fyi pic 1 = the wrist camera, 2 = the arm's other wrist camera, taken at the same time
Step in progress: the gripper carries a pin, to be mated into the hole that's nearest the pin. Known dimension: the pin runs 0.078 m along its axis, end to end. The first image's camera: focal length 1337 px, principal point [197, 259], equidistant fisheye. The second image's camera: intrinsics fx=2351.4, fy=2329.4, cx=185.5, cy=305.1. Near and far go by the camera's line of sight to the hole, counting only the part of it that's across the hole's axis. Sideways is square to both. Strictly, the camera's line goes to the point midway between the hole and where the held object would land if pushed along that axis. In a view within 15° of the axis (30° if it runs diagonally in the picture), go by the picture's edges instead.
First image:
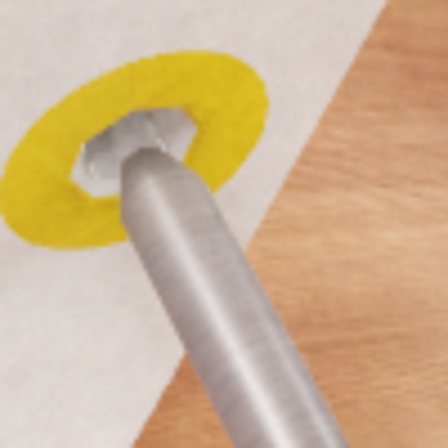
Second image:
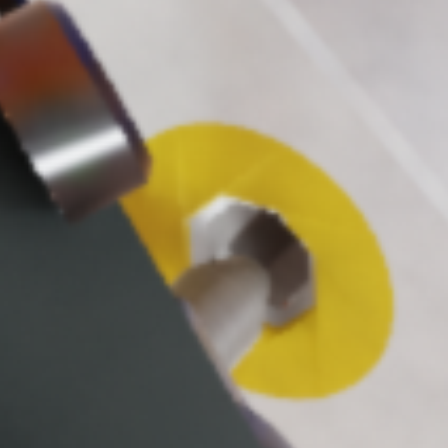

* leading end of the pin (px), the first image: [141, 160]
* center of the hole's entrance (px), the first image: [135, 155]
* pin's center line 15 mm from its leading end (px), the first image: [211, 294]
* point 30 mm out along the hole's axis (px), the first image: [292, 438]
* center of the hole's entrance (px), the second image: [250, 264]
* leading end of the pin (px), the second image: [248, 275]
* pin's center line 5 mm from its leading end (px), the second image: [218, 308]
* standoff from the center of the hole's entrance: 1.1 mm
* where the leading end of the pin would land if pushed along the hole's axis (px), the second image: [254, 269]
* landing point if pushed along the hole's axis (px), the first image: [136, 151]
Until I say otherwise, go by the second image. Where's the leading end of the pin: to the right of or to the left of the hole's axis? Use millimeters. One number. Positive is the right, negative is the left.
0.5
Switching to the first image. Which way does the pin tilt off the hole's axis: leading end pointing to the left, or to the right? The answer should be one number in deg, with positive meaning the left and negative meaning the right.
-1
